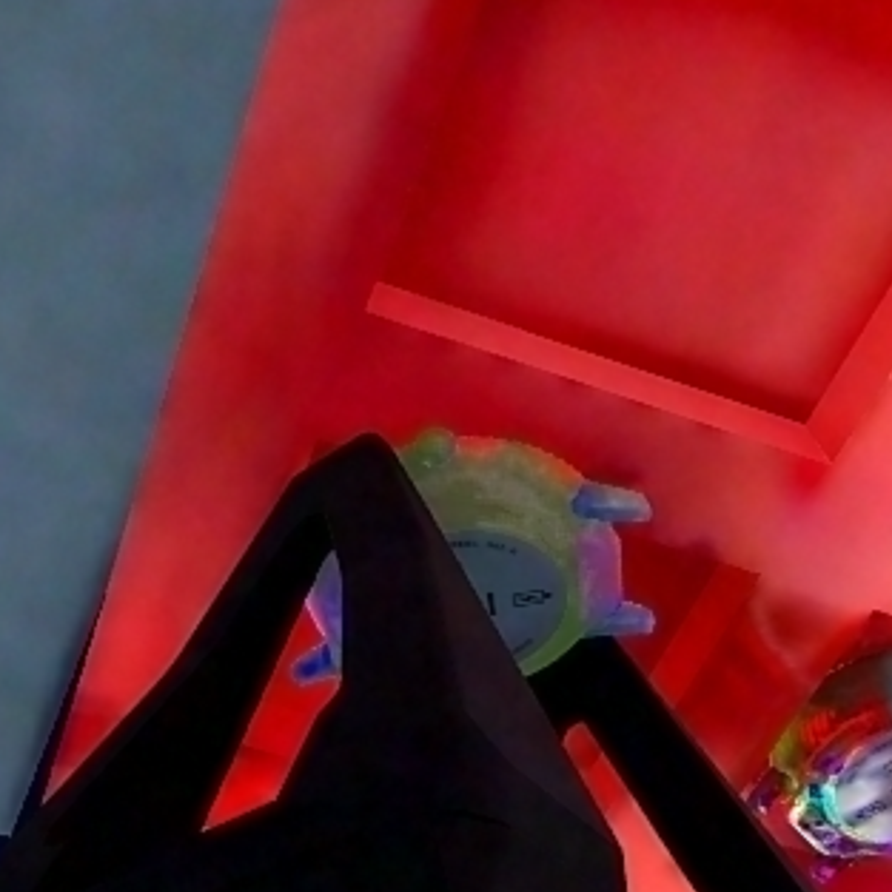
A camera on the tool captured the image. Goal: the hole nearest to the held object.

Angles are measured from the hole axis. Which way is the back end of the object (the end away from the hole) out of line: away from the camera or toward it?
Away from the camera
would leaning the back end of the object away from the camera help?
no
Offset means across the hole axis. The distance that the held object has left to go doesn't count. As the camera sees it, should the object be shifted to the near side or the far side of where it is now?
the far side
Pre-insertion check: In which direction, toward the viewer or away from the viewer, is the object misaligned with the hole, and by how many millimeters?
Toward the viewer, 24 mm
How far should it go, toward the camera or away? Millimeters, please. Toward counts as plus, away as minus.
-24 mm
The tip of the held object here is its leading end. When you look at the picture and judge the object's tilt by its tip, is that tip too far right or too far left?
The tip is too far left.
